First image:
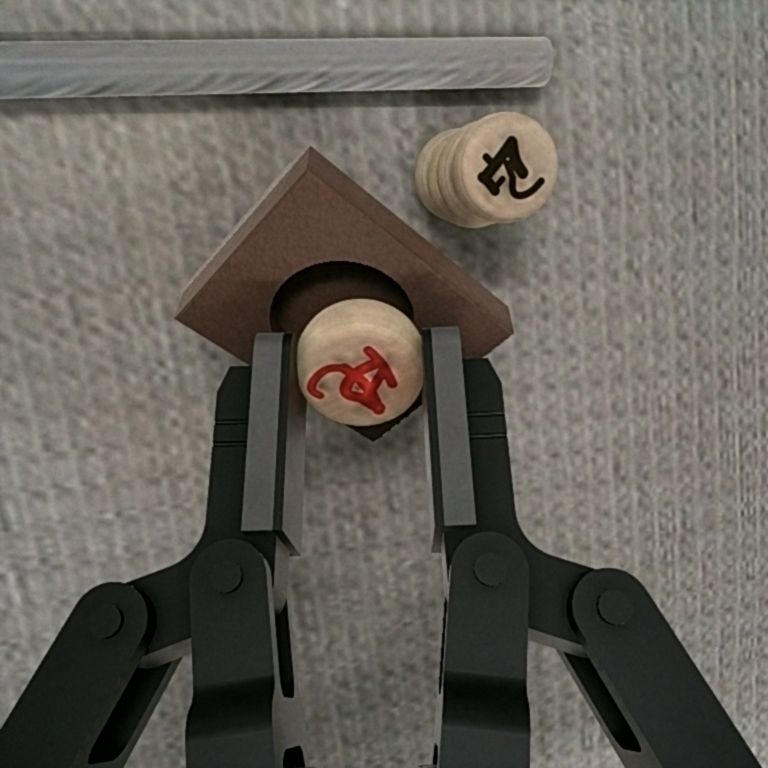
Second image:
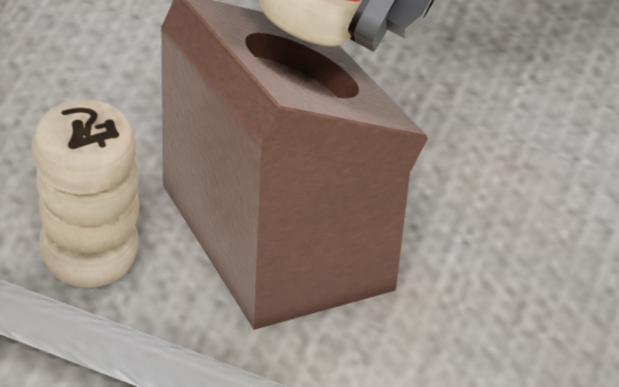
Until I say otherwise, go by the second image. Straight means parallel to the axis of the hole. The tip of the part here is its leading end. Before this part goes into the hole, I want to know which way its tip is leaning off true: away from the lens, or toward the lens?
Away from the lens
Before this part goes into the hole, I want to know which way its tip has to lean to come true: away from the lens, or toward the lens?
Toward the lens
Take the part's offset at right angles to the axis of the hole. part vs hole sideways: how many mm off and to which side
4.5 mm, left
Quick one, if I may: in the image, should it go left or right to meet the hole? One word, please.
right
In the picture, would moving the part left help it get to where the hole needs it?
No
